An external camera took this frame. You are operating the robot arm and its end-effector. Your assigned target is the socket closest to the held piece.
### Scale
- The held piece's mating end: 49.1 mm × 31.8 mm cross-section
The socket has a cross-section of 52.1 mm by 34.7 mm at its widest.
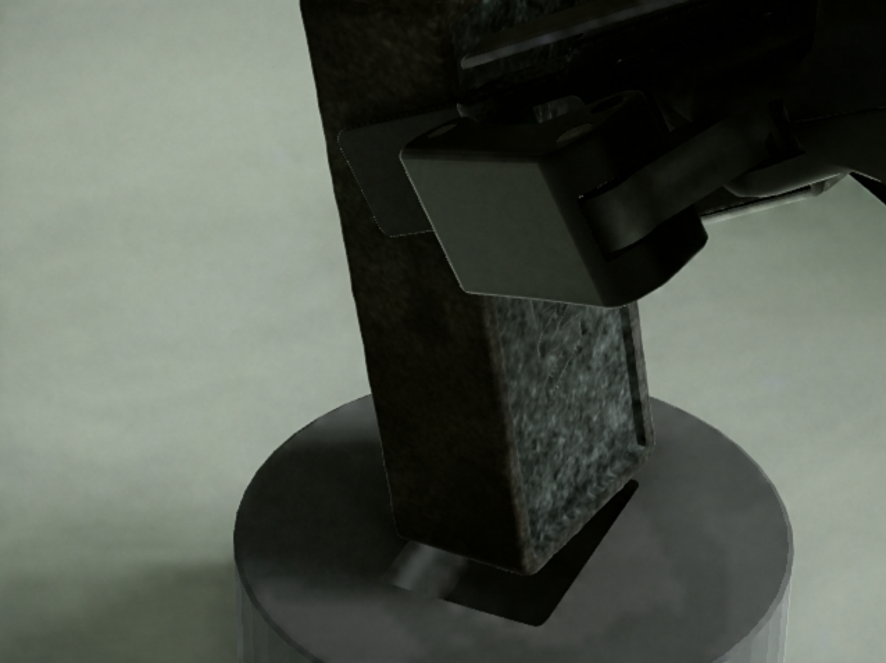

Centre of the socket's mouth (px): (513, 530)
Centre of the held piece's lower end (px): (529, 499)
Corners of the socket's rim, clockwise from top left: (487, 438), (642, 481), (541, 629), (378, 580)
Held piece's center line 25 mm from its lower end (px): (513, 397)
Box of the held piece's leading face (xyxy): [401, 420, 656, 584]
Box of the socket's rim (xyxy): [378, 438, 642, 629]
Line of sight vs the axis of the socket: 52°
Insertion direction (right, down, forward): [-0.01, 0.82, 0.57]
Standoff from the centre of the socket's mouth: 3.7 mm
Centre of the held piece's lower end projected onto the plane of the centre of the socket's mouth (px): (529, 514)

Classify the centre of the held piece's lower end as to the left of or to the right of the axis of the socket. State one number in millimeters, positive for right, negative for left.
3.1

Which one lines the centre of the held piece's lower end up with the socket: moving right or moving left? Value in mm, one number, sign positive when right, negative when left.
-3.1

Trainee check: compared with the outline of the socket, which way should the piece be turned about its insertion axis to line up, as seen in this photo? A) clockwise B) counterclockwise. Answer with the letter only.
B

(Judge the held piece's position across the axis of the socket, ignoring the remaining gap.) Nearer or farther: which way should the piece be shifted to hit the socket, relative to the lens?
Nearer

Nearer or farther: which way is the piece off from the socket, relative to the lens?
Farther

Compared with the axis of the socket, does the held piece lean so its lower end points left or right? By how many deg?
8° right

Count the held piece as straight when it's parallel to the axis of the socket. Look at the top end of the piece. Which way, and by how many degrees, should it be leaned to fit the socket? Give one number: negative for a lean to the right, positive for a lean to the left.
-8°

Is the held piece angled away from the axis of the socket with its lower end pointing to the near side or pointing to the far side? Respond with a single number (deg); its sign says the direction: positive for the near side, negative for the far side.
1

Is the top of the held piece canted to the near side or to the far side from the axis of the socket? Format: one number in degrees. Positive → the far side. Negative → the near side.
1

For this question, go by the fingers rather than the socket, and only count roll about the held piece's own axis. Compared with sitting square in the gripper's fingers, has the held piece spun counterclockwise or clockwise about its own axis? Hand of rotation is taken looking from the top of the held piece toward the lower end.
Counterclockwise
